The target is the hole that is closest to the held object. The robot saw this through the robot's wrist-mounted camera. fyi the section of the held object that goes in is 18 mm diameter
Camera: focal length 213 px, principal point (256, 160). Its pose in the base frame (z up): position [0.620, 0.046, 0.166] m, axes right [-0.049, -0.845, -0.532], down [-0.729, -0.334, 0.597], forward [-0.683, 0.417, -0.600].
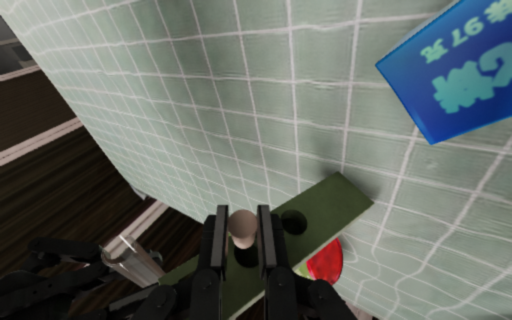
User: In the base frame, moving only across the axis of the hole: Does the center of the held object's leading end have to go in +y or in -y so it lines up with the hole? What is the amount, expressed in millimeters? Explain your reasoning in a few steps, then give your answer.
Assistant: Move right ≈ 5.1 mm, along [-0.14, -0.89, -0.44]
Move away from the camera ≈ -7.1 mm, along [0.07, 0.44, -0.90]
y: 5.1 × -0.89 + -7.1 × 0.44 = -7.7 mm
So: 7.7 mm -y

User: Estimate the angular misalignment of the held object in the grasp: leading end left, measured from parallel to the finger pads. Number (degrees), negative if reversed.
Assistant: -3

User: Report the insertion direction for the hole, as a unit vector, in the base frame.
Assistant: [-0.99, 0.15, 0.00]

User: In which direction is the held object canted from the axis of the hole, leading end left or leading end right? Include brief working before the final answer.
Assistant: Leading end at (243, 237)
20 mm back along its center line: (242, 227)
If it were straight, that would be at (245, 225)
The difference has a component of 2.0 px left
At about 1.52 px/mm, that's 2.0 / 1.52 = 1.3 mm
Its back end leans asin(1.3 / 20) = 4° that way, so its leading end points right
So: Right

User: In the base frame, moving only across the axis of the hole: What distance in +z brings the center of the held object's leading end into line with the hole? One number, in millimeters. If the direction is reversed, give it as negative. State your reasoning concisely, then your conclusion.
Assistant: Move right ≈ 5.1 mm, along [-0.14, -0.89, -0.44]
Move away from the camera ≈ -7.1 mm, along [0.07, 0.44, -0.90]
z: 5.1 × -0.44 + -7.1 × -0.9 = 4.1 mm
So: 4.1

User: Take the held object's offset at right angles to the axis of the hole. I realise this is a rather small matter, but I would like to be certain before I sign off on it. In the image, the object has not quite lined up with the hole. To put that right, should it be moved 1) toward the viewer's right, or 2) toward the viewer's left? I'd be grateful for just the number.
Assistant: 1

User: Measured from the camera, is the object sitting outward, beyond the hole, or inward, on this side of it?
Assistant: Outward

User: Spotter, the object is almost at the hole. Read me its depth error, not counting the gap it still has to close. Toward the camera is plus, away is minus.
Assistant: -7.1 mm

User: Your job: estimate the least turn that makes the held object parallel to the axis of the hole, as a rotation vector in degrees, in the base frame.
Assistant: [1, 5, -2]
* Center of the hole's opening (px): (249, 251)
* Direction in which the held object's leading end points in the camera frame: [-0.01, 0.63, 0.77]
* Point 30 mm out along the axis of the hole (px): (252, 234)
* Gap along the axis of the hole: 5.7 mm
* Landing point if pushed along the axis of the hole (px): (243, 240)
